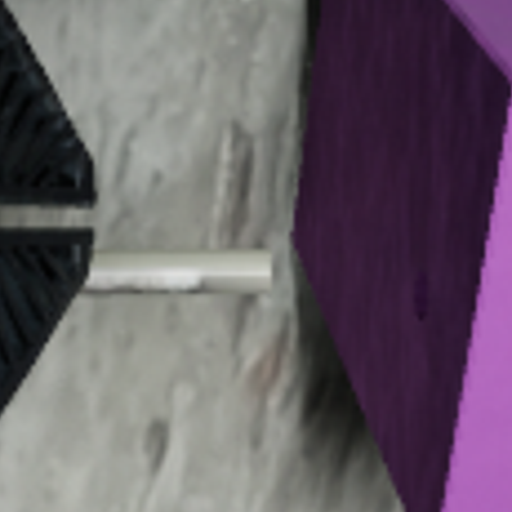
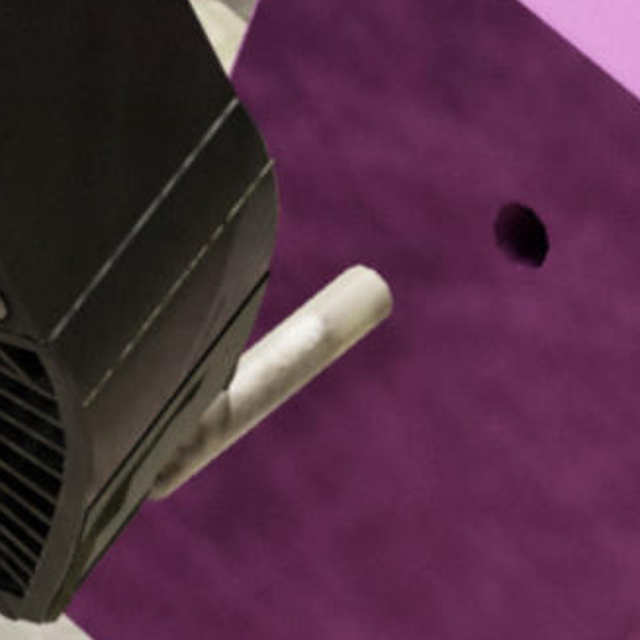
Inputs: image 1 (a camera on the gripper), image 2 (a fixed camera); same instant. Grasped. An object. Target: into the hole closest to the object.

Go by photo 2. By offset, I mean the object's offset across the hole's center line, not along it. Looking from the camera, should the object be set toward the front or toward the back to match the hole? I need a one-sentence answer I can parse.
It should be set toward the front.
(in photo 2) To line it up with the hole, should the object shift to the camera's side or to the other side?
the camera's side
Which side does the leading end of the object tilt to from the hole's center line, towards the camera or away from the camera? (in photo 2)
towards
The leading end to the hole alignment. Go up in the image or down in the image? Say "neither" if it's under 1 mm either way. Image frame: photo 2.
down
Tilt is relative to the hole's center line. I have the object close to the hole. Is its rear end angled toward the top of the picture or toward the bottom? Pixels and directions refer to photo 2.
Bottom
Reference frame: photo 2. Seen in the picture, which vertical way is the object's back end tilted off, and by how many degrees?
Down, 10°
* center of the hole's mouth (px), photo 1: (421, 294)
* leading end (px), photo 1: (270, 271)
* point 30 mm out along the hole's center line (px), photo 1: (139, 293)
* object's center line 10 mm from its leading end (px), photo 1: (173, 272)
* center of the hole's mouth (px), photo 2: (521, 236)
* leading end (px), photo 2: (369, 291)
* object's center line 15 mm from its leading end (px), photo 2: (253, 384)
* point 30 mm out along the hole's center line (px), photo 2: (282, 351)
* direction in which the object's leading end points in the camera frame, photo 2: [0.61, -0.47, 0.63]
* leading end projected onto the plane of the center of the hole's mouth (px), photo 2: (499, 229)
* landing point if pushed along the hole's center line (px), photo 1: (422, 273)
